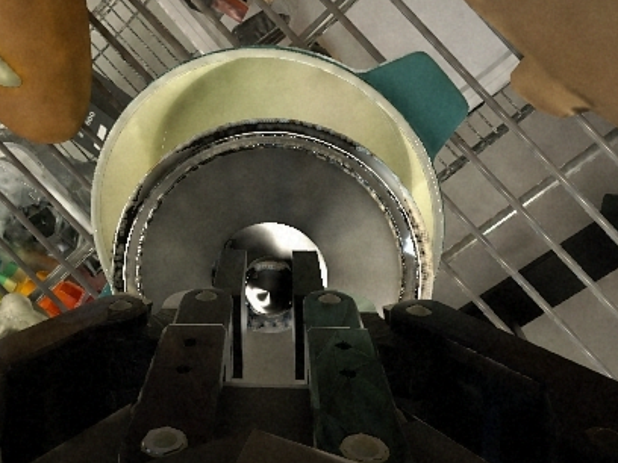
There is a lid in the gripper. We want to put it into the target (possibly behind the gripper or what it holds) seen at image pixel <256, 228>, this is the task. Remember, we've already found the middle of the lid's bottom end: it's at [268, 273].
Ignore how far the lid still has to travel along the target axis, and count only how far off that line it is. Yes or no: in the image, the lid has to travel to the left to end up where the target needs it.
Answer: Yes

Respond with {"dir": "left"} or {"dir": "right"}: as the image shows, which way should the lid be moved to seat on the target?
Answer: {"dir": "left"}

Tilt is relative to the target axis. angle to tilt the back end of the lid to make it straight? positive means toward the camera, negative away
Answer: -6.1°

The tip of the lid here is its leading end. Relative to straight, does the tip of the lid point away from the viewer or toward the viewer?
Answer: away

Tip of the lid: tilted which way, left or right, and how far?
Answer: 7.1° to the left

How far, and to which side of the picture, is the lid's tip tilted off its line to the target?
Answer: 7.1° to the left

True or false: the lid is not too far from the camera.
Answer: False

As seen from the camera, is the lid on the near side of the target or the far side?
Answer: far

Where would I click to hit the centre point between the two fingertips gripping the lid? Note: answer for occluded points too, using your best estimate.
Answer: [269, 282]

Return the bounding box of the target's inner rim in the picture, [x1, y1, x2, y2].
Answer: [97, 57, 436, 381]

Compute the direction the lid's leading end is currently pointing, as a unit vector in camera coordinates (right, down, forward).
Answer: [0.06, -0.16, 0.98]

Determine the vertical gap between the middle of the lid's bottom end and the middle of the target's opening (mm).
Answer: 22.4 mm

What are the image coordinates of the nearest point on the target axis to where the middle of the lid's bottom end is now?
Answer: [245, 253]

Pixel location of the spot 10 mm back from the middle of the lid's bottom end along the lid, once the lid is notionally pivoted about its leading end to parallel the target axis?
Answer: [264, 287]

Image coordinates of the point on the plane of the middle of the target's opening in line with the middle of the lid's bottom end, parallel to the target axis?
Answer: [277, 246]
